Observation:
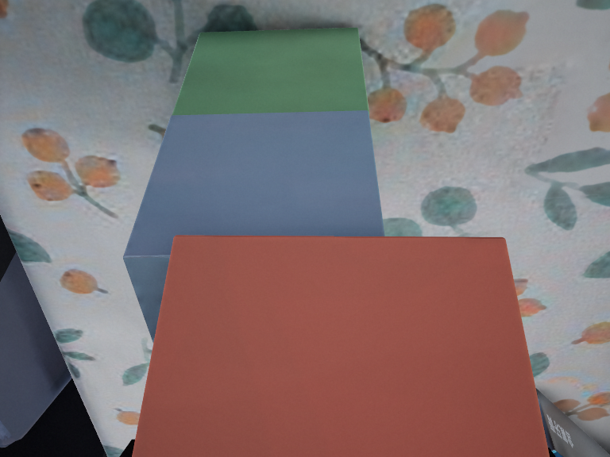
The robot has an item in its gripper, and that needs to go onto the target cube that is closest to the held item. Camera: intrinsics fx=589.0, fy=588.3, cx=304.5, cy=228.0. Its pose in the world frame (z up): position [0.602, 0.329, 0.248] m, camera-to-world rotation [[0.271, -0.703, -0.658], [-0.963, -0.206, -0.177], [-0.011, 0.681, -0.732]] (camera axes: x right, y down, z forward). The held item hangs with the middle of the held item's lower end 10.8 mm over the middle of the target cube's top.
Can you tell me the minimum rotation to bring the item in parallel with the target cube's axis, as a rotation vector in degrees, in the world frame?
[-2, 11, 0]
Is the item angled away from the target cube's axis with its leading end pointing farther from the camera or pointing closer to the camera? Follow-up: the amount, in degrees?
closer, 12°
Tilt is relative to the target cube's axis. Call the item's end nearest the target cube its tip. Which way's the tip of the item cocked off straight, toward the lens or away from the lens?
Toward
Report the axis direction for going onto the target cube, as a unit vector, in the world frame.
[0.00, 0.00, -1.00]
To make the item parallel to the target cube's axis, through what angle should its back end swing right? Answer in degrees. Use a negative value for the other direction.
1
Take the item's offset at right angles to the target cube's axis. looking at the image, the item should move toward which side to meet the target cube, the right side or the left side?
the left side
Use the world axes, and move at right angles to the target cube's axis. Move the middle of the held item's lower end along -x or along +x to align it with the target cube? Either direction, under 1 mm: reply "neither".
-x
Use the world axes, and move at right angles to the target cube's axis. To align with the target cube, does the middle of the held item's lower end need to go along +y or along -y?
+y
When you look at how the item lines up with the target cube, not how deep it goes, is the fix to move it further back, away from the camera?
Yes
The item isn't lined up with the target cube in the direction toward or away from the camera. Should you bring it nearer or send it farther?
Farther
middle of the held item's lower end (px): (336, 312)
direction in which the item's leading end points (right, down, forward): [0.03, -0.81, 0.58]
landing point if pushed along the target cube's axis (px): (335, 281)
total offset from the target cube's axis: 32.7 mm
